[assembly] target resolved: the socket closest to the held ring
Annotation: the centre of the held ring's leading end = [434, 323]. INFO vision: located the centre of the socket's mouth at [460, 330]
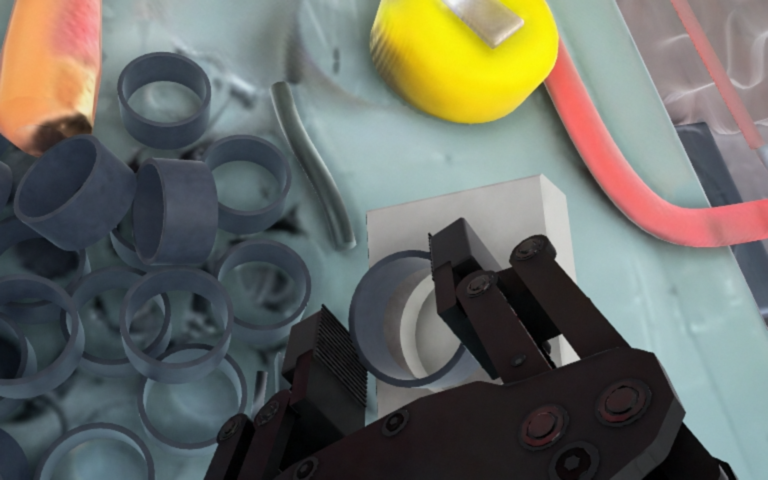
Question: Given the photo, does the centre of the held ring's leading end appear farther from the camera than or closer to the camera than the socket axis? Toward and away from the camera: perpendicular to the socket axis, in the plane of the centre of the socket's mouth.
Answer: Farther

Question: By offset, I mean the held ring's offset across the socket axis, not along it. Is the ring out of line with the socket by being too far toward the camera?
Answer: No

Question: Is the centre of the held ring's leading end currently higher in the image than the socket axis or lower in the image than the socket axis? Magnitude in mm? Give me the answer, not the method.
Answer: 0 mm

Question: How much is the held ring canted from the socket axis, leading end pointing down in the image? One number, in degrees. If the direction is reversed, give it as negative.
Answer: 0

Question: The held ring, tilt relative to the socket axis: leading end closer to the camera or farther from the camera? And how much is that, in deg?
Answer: 1 degree farther
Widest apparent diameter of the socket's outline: 135 px
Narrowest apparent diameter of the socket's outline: 124 px
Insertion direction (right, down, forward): [0.47, 0.19, 0.86]
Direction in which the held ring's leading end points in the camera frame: [0.45, 0.18, 0.87]
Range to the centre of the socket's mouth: 18.2 cm
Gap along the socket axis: 9 mm
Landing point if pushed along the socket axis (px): [448, 326]
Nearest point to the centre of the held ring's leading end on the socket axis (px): [445, 327]
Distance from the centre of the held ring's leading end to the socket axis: 3 mm
